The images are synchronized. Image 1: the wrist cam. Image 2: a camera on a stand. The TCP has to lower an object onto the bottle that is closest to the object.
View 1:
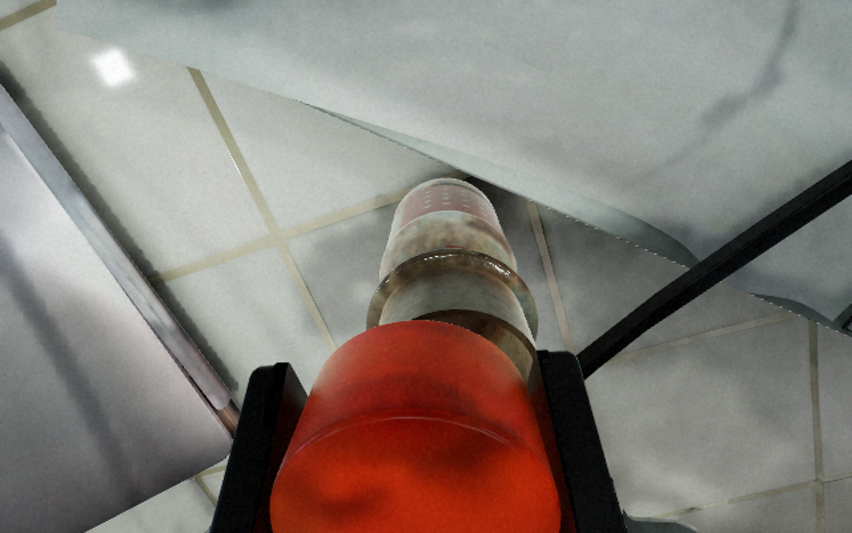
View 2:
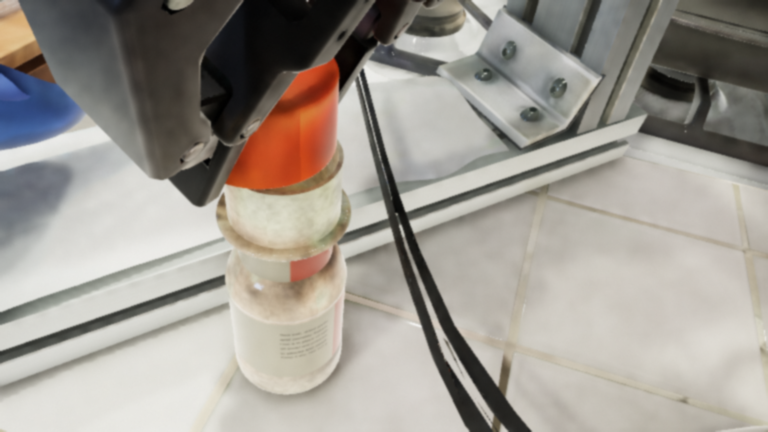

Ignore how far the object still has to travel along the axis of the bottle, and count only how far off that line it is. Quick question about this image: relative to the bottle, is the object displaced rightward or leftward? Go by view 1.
It's displaced leftward.

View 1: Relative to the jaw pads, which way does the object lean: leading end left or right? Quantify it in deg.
1° right
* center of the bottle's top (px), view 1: (455, 387)
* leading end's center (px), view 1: (419, 415)
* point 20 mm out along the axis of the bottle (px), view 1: (460, 460)
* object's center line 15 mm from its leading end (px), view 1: (416, 477)
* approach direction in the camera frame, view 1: [0.02, -0.39, 0.92]
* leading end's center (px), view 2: (263, 140)
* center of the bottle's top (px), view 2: (282, 153)
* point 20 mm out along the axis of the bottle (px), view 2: (281, 99)
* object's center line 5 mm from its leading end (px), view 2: (262, 127)
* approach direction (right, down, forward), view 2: [-0.09, 0.71, 0.70]
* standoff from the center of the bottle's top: 0.91 cm
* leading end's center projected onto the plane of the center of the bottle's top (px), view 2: (264, 164)
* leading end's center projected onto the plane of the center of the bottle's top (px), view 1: (421, 385)

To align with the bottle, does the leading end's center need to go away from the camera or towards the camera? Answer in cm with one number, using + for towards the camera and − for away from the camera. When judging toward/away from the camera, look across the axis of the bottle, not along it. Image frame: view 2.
-0.49

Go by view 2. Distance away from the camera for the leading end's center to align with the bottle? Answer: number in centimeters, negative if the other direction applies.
0.49

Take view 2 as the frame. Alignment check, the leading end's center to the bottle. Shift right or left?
right

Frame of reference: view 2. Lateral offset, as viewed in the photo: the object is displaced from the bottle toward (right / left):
Left
